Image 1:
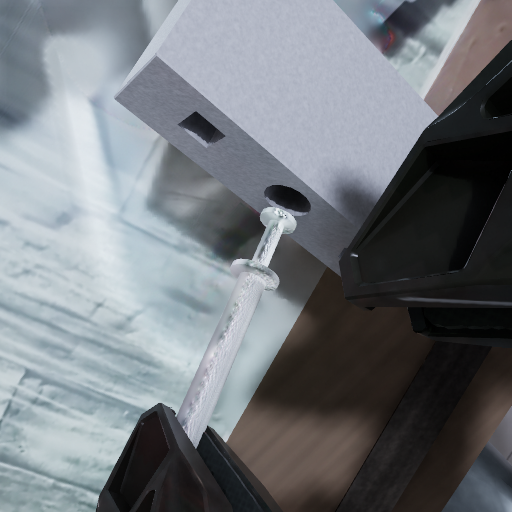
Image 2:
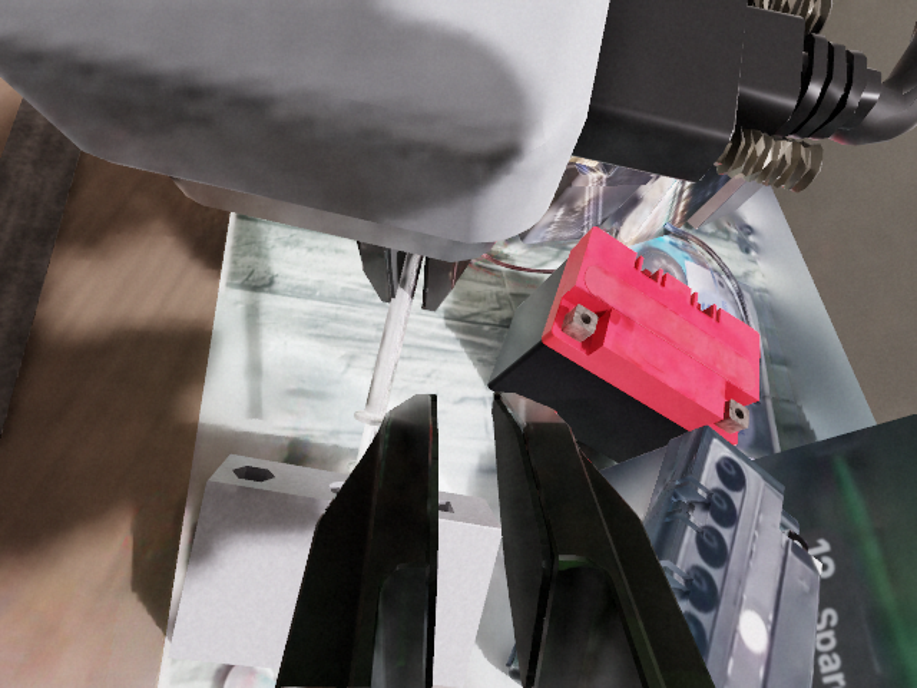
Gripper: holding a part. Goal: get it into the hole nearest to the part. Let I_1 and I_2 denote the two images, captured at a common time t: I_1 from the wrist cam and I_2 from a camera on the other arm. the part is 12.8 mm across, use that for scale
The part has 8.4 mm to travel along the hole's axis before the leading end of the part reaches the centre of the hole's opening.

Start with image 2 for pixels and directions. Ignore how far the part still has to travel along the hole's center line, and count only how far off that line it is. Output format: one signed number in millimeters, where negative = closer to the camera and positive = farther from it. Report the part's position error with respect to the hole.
-3.3

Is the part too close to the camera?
Yes.

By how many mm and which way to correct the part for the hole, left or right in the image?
2.2 mm left

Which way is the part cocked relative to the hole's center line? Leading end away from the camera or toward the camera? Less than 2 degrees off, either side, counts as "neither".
neither
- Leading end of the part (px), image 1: (279, 218)
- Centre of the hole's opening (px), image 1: (287, 200)
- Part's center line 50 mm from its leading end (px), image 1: (203, 393)
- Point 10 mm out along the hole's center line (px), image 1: (274, 229)
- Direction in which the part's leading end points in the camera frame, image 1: [0.36, -0.83, 0.43]
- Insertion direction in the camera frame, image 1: [0.37, -0.83, 0.41]
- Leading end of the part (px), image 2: (360, 470)
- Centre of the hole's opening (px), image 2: (349, 489)
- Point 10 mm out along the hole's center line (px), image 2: (356, 461)
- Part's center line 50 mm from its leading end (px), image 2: (396, 323)
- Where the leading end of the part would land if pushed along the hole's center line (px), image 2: (355, 494)
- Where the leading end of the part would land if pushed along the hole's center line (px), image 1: (289, 193)
